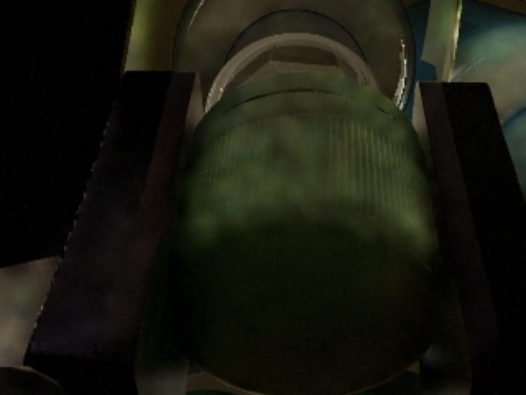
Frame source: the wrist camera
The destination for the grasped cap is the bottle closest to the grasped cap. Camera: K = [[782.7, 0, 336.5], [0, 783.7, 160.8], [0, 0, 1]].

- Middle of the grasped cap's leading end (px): [306, 171]
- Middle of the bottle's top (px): [297, 145]
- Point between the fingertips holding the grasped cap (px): [307, 150]
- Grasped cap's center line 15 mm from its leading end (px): [305, 276]
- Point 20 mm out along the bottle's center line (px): [298, 197]
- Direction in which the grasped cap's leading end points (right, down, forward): [-0.03, -0.62, 0.78]
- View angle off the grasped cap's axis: 39°
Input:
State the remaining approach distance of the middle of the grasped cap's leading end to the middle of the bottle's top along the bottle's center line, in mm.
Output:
Hard to tell when looking along the axis: about 2 to 13 mm. A look from the side would settle it.
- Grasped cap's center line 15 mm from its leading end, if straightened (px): [308, 218]
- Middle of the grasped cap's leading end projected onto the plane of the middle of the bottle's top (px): [304, 148]
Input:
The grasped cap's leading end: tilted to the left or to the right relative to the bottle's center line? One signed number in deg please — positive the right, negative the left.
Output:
+1
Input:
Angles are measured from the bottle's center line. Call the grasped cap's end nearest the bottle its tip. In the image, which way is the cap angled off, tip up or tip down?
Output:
Tip up
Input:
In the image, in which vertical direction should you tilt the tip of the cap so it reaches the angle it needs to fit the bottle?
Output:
Down
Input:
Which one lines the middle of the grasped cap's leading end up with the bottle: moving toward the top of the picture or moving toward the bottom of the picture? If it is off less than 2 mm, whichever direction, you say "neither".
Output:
neither
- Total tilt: 23°
